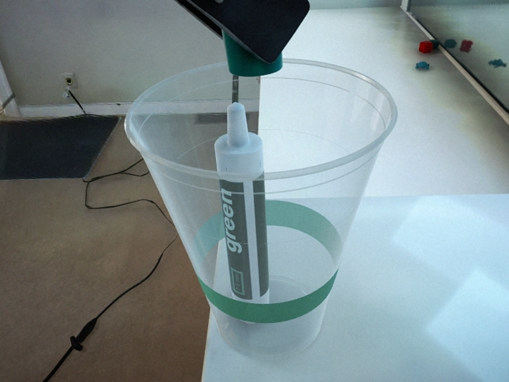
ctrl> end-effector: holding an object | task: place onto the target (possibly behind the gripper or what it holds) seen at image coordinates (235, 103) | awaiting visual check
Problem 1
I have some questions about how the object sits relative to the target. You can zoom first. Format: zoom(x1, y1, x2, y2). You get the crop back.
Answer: zoom(210, 10, 320, 120)
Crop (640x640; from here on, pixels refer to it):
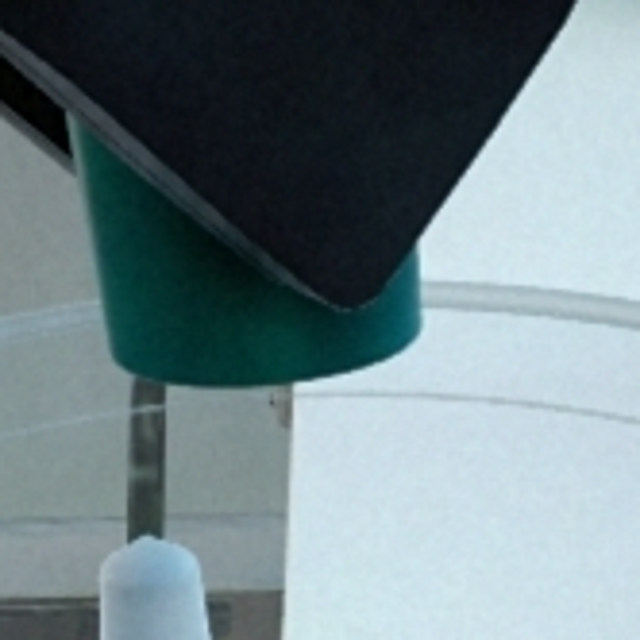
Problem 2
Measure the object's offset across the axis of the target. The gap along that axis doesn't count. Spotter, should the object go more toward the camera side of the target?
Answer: No
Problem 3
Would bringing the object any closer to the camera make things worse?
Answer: Yes
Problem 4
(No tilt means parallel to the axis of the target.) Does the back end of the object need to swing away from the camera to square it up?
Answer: No
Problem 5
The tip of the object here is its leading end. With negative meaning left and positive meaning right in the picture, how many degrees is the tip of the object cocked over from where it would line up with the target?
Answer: 3°
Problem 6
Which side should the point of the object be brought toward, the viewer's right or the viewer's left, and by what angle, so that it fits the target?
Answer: The viewer's left, 3°
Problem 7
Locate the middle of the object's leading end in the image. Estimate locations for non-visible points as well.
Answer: x=265, y=346
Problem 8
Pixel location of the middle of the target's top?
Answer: x=147, y=544
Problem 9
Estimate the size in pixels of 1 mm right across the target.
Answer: 16.6
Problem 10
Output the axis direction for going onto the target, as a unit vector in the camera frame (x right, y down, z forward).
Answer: [0.05, 0.82, 0.58]
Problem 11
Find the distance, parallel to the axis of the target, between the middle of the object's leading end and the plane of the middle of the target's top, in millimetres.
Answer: 13 mm
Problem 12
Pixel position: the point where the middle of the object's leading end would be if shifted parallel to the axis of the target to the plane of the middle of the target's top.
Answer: x=275, y=553
